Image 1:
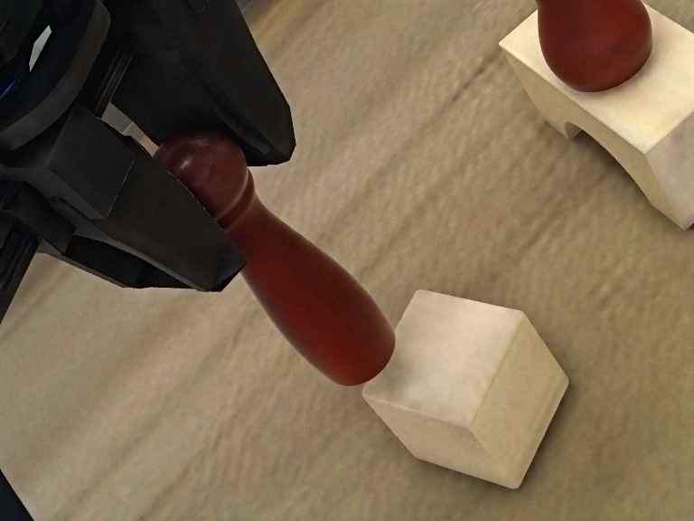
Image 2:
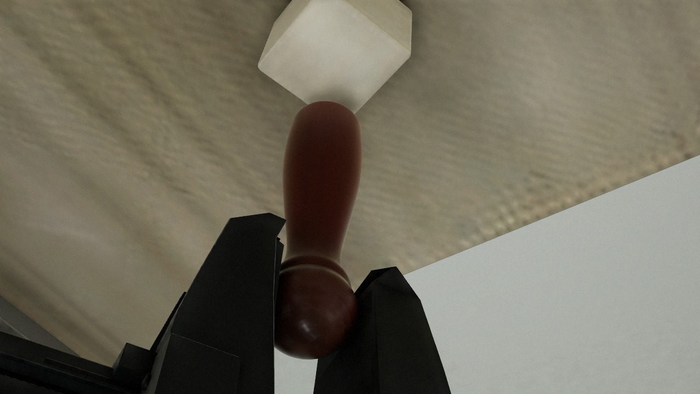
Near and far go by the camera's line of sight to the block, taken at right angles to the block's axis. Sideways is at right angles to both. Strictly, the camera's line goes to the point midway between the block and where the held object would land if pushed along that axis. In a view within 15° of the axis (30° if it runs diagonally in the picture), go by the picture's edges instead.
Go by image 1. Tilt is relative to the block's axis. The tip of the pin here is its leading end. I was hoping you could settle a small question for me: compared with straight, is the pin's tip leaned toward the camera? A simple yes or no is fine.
No
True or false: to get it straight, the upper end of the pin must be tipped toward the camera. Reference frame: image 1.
False
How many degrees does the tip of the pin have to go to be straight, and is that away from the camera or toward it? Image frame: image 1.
2°, toward the camera
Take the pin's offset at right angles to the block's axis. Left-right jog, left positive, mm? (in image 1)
-13 mm
